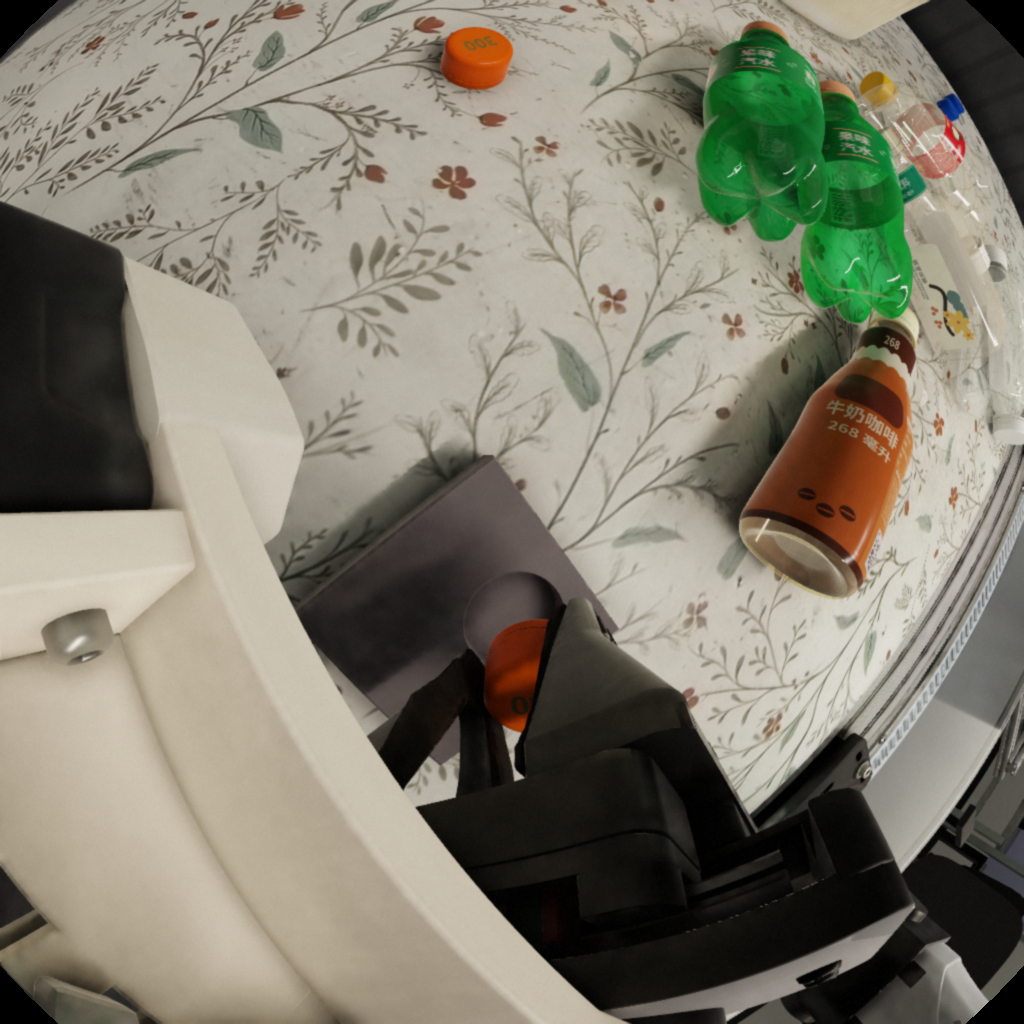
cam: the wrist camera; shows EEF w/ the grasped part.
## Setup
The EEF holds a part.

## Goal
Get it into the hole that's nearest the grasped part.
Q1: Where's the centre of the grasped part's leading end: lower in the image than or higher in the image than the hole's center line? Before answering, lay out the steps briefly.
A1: Leading end at (538, 660), hole at (515, 622)
Gap along the axis ≈ 27.4 mm
Pushed straight in, it lands at (516, 627)
Its miss has a component of 5.8 px down in the image
Scale that way ≈ 2.7 px/mm
Offset = 5.8 / 2.7 = 2.1 mm
Answer: lower
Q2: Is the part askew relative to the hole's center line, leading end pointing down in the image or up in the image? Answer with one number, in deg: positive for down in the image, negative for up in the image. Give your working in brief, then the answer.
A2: Leading end at (538, 660)
10 mm back along its center line: (538, 683)
If it were straight, that would be at (548, 674)
The difference has a component of 8.7 px down in the image
At about 3.19 px/mm, that's 8.7 / 3.19 = 2.7 mm
Its back end leans asin(2.7 / 10) = 16° that way, so its leading end points up in the image
Answer: -16
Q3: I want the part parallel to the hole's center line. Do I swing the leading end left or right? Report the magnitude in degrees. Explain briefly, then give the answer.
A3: Leading end at (538, 660)
10 mm back along its center line: (538, 683)
If it were straight, that would be at (548, 674)
The difference has a component of 8.7 px left
At about 3.53 px/mm, that's 8.7 / 3.53 = 2.5 mm
Its back end leans asin(2.5 / 10) = 14° that way, so its leading end points right
Answer: 14° left
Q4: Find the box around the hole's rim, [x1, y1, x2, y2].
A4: [463, 571, 565, 669]
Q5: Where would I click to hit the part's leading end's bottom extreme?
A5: (537, 696)
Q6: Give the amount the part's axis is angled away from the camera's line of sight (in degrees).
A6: 41
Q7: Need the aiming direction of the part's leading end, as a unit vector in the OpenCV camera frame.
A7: [0.03, -0.39, 0.92]
